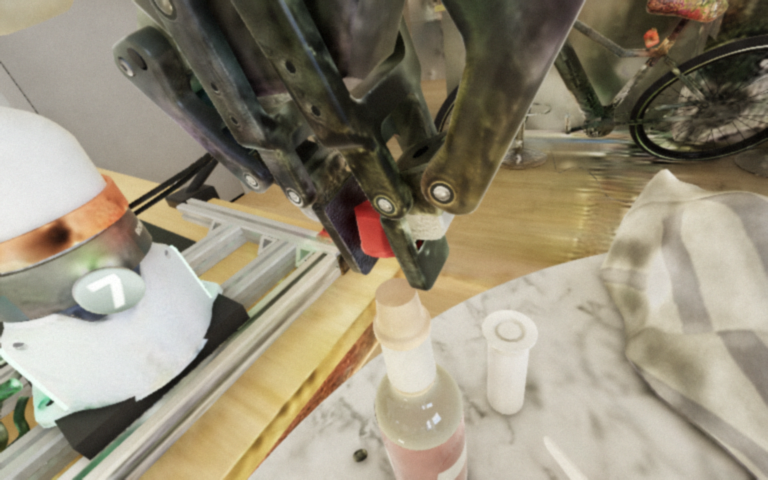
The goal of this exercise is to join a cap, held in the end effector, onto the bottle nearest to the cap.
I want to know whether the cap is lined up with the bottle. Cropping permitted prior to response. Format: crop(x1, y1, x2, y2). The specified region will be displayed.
crop(320, 190, 460, 330)
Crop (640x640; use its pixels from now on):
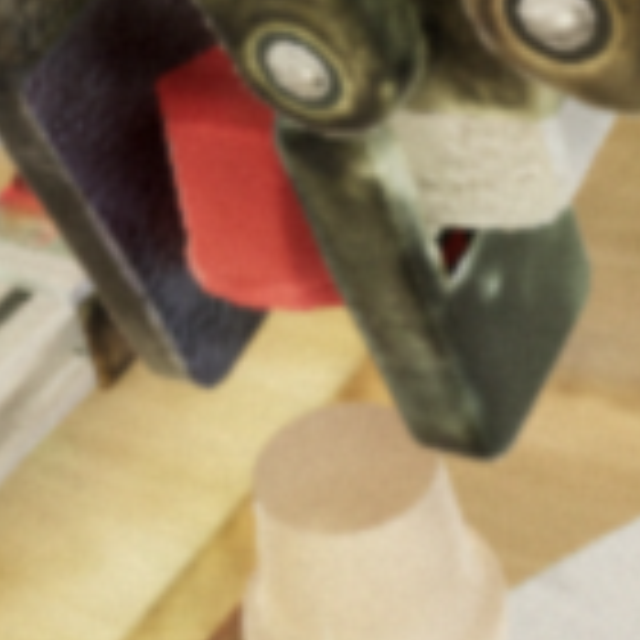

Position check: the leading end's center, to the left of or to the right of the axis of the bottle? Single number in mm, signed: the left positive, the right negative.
-2.6

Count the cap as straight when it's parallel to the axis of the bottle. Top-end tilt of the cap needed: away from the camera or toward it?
The top end needs tilting 9.3° toward the camera.

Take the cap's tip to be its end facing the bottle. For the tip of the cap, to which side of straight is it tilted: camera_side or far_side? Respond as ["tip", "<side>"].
["tip", "camera_side"]

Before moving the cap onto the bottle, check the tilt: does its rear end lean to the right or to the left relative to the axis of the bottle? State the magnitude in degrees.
1.8° right

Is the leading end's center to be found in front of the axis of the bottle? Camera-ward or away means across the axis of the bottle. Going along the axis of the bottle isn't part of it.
yes

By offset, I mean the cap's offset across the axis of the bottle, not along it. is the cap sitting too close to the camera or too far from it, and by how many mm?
too close to the camera, 1.4 mm
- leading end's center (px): [331, 239]
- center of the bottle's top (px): [345, 464]
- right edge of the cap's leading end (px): [475, 215]
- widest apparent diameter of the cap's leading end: 288 px
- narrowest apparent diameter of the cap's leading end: 127 px
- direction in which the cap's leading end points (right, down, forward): [0.15, 0.89, 0.43]
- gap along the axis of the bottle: 26.3 mm
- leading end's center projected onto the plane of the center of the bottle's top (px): [375, 469]
